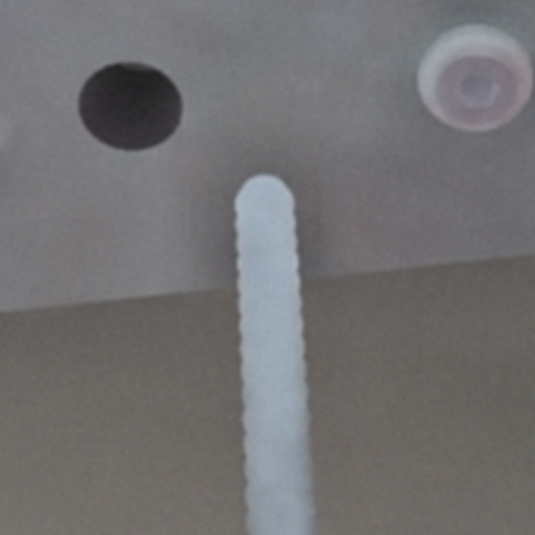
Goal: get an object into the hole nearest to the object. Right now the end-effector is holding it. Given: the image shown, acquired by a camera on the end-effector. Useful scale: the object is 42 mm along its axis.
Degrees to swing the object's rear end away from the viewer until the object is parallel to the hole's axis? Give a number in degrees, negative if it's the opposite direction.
1
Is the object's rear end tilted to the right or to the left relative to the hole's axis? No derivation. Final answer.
Right
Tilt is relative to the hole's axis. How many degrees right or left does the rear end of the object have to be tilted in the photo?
3° left.
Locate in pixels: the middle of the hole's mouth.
(130, 106)
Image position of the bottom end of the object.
(264, 195)
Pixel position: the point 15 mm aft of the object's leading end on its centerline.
(273, 361)
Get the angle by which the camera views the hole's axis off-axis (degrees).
33°
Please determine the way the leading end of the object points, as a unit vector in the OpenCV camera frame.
[-0.02, -0.44, 0.90]
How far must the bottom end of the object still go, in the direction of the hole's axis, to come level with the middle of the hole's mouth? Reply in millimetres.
8.4 mm
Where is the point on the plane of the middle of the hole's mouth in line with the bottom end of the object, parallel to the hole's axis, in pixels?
(267, 113)
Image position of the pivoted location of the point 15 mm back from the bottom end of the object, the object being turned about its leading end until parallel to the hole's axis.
(257, 366)
